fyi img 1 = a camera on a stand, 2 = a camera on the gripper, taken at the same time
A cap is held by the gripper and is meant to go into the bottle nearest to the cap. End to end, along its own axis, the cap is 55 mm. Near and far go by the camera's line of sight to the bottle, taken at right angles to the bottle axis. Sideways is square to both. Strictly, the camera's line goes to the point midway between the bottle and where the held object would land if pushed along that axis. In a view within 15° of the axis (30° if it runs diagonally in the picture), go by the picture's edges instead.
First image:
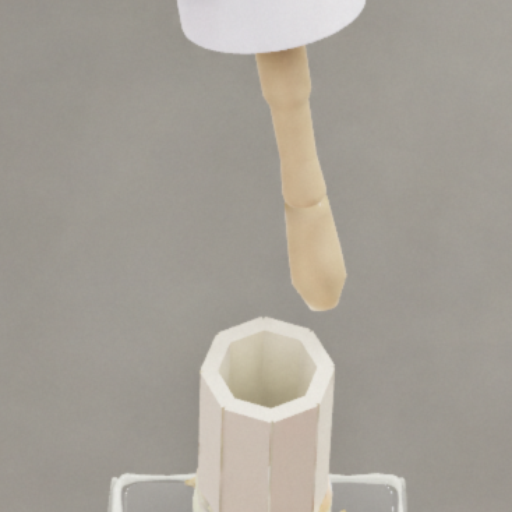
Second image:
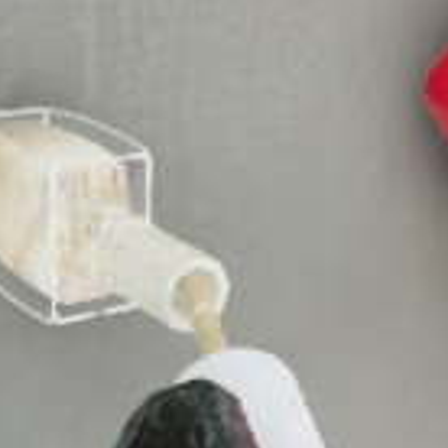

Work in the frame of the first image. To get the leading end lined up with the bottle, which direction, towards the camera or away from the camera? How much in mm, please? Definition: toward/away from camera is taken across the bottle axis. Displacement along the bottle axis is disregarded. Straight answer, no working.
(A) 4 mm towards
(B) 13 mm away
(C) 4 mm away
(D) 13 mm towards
A

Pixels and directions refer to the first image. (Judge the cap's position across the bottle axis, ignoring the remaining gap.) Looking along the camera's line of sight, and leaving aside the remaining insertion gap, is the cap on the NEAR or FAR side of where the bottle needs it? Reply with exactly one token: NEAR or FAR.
FAR

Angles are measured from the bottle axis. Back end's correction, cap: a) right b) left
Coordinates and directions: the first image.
a

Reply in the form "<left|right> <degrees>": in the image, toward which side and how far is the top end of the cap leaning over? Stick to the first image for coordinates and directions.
left 11

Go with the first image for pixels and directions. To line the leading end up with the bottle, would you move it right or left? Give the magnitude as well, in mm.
Left, 4 mm

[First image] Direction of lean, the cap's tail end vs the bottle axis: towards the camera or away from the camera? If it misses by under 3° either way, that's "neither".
Away
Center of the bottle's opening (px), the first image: (267, 369)
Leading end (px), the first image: (323, 305)
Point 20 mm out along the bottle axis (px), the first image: (273, 214)
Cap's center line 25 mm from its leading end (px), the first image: (277, 35)
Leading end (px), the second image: (191, 277)
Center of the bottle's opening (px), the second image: (195, 295)
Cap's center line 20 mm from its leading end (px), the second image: (220, 366)
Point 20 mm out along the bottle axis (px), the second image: (284, 348)
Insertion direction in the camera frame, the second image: [-0.51, -0.26, 0.82]
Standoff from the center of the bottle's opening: 4 mm
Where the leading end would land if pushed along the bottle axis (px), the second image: (174, 268)
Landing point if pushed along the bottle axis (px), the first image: (322, 335)

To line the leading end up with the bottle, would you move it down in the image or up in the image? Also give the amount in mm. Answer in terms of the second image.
Down, 2 mm

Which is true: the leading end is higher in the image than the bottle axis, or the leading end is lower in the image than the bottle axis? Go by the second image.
Higher

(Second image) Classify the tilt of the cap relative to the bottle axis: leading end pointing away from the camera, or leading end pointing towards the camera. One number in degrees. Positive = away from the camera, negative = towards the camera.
+13

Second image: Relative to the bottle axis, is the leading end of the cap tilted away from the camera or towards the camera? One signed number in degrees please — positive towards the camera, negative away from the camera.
-13
